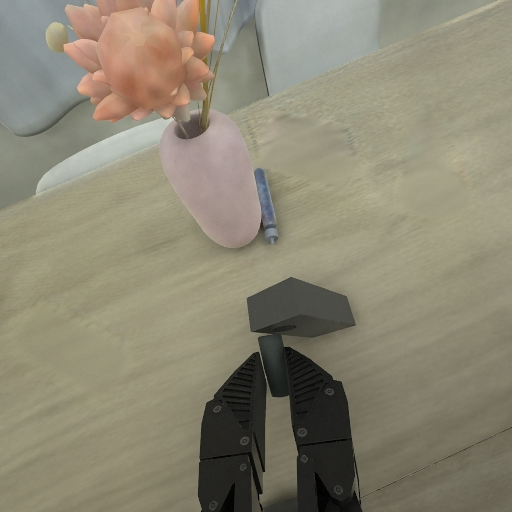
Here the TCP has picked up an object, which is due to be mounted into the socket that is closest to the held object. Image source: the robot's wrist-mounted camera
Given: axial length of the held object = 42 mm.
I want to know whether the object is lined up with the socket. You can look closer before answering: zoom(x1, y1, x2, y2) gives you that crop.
zoom(200, 320, 320, 440)
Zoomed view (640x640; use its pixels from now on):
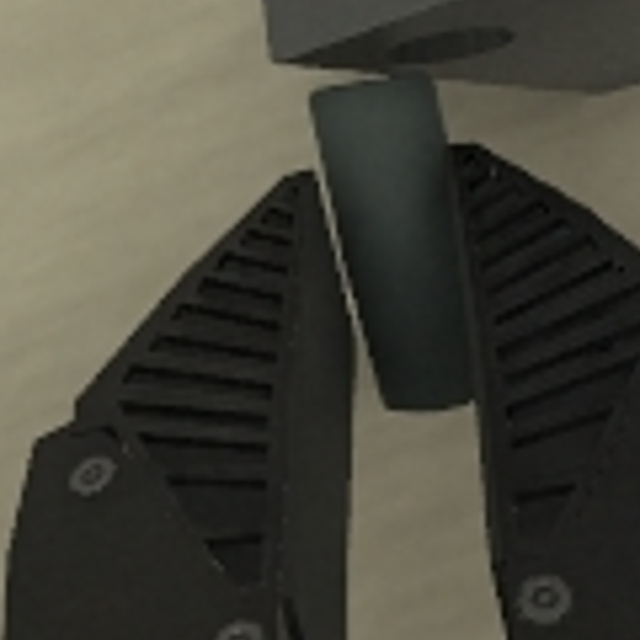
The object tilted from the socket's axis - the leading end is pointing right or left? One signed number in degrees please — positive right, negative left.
-1
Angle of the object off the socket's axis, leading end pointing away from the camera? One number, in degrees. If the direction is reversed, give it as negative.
-11
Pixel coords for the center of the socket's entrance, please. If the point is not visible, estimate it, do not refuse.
(448, 46)
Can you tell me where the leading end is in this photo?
(369, 79)
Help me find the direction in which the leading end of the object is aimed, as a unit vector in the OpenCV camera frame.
[-0.17, -0.94, 0.30]
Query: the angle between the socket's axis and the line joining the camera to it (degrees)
78°
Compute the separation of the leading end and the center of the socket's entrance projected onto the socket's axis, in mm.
3.2 mm
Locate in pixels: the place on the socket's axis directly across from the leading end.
(453, 69)
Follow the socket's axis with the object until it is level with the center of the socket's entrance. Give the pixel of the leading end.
(365, 56)
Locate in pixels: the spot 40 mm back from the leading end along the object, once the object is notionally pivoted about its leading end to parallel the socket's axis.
(418, 396)
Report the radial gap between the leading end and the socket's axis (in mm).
12.2 mm
